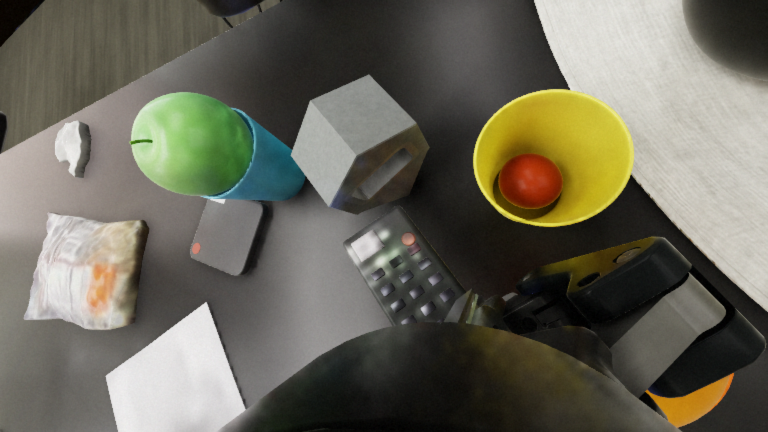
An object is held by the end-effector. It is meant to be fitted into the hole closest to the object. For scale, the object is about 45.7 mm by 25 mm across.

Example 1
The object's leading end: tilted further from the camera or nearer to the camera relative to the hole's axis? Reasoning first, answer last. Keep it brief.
If it were straight, the object would be seen about 73° from end-on
It's seen about 67° from end-on
Its tail end leans 73 - 67 = 6° nearer to the camera, so its leading end points further from the camera
Answer: Further
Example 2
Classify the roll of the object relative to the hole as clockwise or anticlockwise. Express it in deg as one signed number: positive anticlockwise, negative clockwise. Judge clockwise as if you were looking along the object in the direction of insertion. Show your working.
Across its leading end, its midline runs from (346, 246) to (401, 208)
Matched to the hole, that would run from (349, 247) to (399, 205)
So it's rolled about 14° clockwise
Answer: -14
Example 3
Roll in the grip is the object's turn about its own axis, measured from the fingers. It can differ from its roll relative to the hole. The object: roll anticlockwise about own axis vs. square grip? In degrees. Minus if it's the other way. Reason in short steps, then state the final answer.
Across its leading end, its midline runs from (346, 246) to (401, 208)
Square in the fingers, that would run from (348, 247) to (400, 206)
So it's rolled about 9° clockwise
Answer: -9
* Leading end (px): (373, 227)
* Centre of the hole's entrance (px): (383, 175)
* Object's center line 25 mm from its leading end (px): (394, 257)
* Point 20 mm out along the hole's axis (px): (401, 196)
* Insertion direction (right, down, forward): [-0.60, -0.74, 0.30]
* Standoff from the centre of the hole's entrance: 25.3 mm
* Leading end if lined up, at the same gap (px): (405, 202)
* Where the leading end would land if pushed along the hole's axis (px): (352, 199)
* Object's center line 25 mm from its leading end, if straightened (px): (397, 256)
